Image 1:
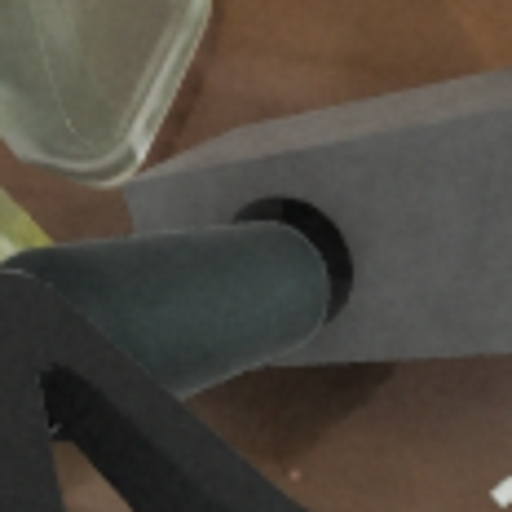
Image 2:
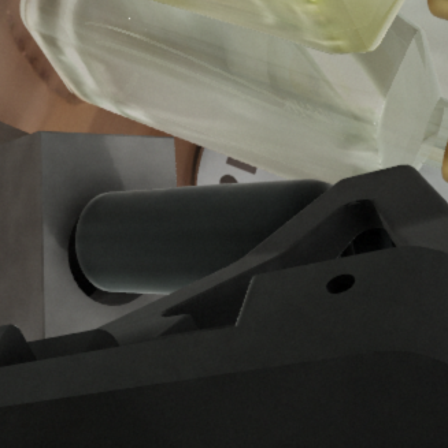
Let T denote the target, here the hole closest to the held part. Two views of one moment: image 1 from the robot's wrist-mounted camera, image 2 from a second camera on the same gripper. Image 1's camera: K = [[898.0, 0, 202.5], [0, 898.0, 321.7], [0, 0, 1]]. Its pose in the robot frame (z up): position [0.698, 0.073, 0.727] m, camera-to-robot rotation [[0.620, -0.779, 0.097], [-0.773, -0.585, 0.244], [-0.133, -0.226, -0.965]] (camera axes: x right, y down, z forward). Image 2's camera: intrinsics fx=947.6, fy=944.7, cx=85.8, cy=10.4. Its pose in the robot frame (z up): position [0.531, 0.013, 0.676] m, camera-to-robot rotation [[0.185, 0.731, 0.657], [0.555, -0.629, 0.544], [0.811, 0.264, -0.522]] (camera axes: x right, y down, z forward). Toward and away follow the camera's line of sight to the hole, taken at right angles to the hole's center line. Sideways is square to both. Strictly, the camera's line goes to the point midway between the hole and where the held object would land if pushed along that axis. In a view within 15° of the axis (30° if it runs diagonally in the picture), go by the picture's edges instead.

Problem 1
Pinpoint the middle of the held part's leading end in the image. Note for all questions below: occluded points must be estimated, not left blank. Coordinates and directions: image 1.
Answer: [269, 287]

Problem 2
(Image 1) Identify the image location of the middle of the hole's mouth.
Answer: [285, 266]

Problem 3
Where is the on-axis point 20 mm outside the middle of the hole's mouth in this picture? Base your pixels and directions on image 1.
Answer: [234, 308]

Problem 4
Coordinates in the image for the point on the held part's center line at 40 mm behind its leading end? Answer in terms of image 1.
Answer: [147, 320]

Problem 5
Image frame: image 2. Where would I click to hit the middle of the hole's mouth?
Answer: [113, 252]

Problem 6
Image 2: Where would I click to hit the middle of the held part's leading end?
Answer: [107, 241]

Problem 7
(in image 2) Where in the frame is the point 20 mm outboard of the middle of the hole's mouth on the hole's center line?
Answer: [154, 249]

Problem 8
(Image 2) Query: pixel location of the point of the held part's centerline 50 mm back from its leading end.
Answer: [271, 239]

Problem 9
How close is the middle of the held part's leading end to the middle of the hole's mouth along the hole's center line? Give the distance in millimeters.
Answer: 2.6 mm

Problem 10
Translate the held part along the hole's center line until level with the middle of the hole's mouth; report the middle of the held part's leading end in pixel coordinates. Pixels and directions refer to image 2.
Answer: [102, 241]

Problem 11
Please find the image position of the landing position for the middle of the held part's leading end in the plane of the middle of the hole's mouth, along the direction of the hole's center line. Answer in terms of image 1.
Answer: [275, 282]

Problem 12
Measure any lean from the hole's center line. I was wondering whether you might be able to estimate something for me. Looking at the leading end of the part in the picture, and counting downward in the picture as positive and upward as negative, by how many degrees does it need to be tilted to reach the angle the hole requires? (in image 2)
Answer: +3°

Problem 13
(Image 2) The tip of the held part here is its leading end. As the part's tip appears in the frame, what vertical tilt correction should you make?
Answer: Tip tilted down

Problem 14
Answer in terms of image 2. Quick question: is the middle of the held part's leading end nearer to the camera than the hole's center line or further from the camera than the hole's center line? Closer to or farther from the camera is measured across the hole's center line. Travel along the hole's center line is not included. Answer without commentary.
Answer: Nearer

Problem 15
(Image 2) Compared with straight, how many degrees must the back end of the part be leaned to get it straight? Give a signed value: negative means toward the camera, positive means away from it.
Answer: -14°

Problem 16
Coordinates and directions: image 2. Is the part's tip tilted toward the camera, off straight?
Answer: Yes.

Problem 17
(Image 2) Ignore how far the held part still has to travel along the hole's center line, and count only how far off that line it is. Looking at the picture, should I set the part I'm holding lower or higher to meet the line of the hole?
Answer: lower

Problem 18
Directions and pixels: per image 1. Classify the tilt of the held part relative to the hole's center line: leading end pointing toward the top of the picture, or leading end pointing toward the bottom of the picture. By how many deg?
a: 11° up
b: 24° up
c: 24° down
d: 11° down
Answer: d

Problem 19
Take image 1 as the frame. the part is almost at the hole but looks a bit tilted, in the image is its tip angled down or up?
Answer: its tip is angled down.
